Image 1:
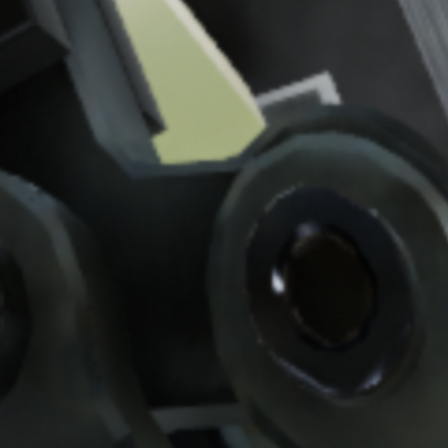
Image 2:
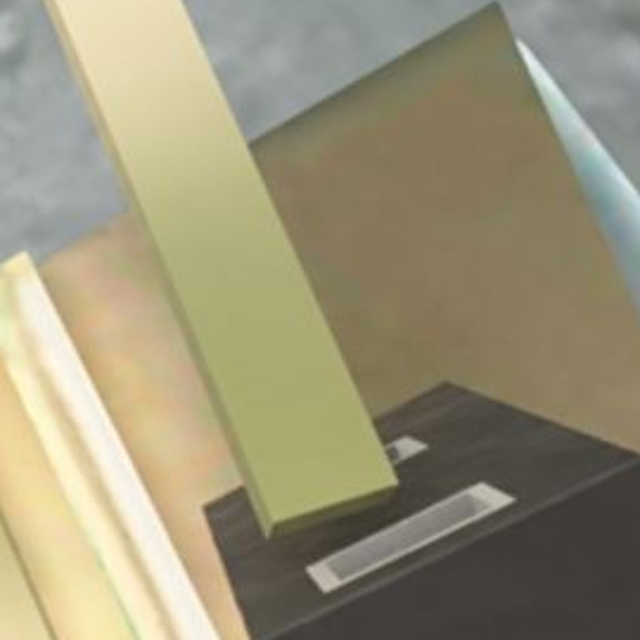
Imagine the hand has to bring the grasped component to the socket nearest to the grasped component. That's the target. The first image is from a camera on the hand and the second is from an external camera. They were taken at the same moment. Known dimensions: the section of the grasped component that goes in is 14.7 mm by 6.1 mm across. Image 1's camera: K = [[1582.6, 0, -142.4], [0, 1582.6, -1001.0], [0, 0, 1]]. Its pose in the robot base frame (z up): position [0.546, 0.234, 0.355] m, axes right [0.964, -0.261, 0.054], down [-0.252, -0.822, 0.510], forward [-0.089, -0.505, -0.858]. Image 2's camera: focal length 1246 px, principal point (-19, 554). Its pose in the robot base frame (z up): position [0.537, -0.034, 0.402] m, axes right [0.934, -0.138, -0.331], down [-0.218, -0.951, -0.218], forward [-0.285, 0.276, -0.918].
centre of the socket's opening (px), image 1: (270, 150)
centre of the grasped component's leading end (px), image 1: (209, 139)
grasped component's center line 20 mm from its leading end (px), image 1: (158, 79)
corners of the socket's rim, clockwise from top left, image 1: (191, 129), (319, 86), (352, 171), (221, 214)
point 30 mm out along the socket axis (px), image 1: (218, 209)
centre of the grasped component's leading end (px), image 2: (332, 515)
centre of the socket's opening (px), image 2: (405, 536)
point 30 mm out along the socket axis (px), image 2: (283, 293)
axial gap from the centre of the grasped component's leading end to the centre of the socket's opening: 5 mm
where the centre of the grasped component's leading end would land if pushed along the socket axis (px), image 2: (351, 552)
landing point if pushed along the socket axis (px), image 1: (217, 131)
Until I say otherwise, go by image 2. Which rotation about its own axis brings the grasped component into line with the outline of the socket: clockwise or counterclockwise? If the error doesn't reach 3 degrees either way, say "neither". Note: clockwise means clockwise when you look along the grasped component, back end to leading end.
clockwise
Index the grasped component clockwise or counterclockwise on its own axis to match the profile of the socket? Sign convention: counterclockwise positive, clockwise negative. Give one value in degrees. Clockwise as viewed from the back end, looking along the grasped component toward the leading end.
-10
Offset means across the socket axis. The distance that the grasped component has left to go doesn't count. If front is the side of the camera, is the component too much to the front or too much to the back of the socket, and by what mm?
Too much to the back, 3 mm.
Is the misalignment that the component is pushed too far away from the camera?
Yes
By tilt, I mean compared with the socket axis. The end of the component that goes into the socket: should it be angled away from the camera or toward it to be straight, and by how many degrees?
Away from the camera, 26°
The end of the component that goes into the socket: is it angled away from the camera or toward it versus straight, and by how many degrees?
Toward the camera, 26°
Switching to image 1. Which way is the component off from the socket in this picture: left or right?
left
